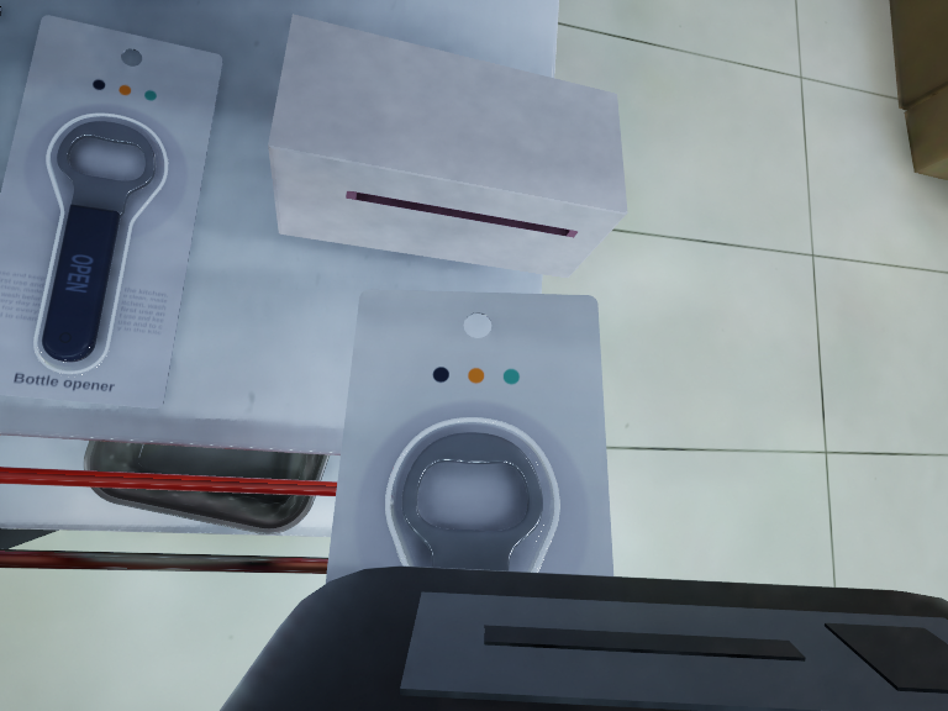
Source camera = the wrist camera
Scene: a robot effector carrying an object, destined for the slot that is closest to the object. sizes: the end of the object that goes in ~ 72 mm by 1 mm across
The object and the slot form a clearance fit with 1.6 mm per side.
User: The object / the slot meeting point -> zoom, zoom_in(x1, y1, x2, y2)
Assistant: zoom_in(260, 50, 800, 590)
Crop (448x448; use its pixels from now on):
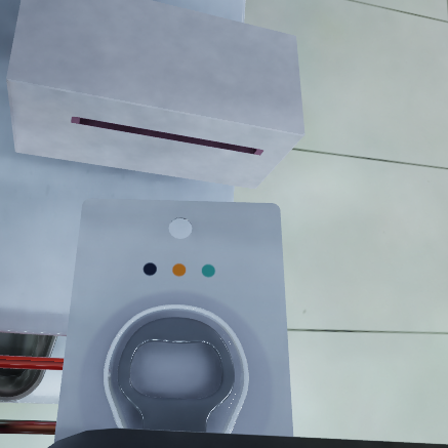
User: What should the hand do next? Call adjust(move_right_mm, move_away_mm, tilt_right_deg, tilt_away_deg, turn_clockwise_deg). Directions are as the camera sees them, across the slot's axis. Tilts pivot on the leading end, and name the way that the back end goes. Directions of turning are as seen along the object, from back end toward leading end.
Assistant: adjust(-4.3, 10.5, 0, 2, 15)
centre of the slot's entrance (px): (171, 136)
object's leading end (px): (181, 201)
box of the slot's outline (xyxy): [79, 117, 257, 154]
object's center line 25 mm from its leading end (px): (179, 265)
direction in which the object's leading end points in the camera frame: [0.03, -0.93, 0.37]
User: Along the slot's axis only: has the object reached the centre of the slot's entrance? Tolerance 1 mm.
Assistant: no
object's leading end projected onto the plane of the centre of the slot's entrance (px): (182, 121)
